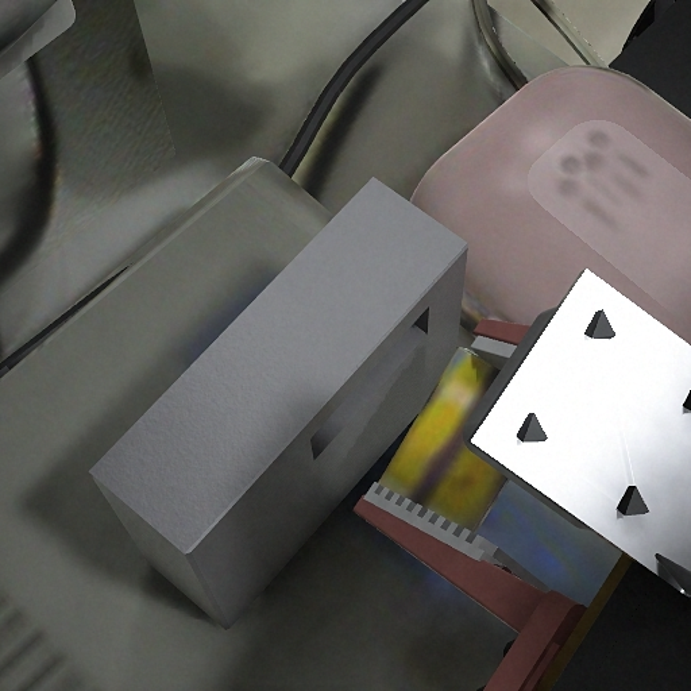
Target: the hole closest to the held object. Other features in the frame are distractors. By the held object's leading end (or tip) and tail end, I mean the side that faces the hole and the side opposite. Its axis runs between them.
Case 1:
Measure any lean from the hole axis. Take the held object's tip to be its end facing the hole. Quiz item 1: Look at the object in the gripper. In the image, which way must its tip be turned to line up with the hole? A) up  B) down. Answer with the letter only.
A
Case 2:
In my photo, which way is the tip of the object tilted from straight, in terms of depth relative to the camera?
Toward the camera
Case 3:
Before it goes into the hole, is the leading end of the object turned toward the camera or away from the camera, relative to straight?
toward
